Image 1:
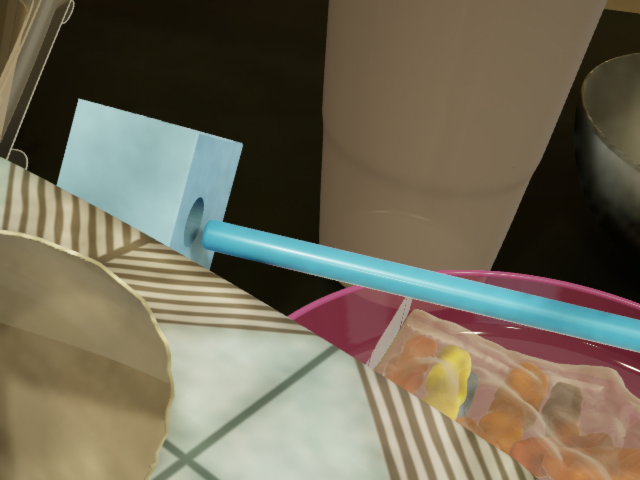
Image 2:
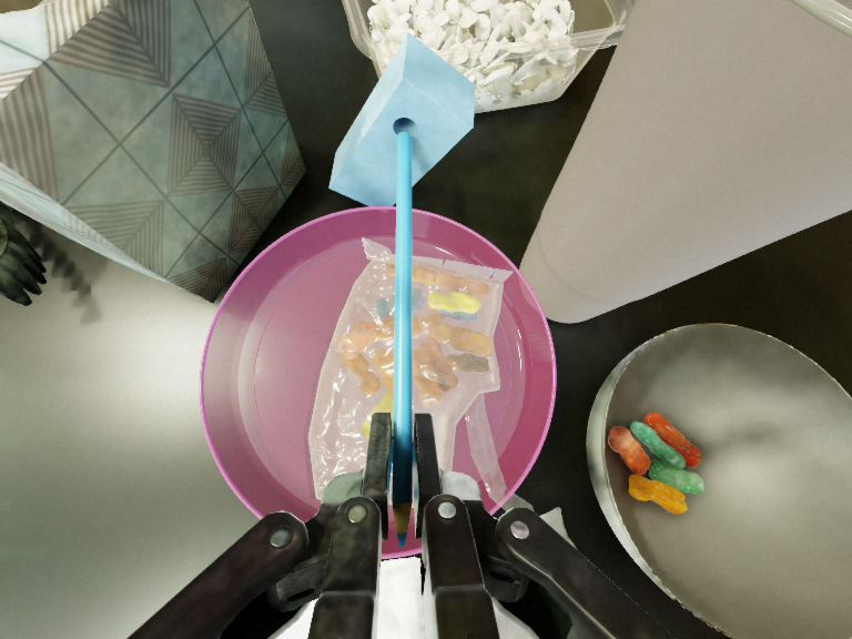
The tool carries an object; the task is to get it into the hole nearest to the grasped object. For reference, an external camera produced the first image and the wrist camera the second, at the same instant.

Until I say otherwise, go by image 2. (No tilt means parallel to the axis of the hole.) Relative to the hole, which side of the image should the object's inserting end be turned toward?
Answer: Right
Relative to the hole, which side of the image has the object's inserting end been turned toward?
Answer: Left
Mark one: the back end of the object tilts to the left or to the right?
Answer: right
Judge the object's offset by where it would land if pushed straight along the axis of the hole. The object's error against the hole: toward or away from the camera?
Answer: Away
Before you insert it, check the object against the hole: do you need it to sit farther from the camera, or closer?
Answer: Closer
